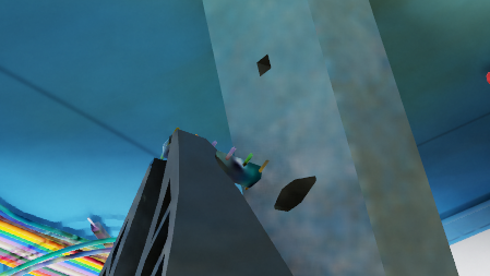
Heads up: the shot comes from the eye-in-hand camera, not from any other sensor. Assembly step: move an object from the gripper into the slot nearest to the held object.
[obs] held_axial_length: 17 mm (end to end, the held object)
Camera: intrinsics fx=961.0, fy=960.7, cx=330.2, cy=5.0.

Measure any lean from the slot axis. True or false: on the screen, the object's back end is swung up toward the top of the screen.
True

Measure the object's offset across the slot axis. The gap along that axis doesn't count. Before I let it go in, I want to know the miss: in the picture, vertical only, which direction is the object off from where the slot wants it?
Up

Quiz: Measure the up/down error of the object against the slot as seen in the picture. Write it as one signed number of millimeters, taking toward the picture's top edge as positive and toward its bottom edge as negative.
+1.5 mm

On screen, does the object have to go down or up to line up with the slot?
Down

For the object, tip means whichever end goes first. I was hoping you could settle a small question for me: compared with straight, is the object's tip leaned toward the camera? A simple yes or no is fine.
Yes

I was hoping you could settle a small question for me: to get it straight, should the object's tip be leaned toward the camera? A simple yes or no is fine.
No
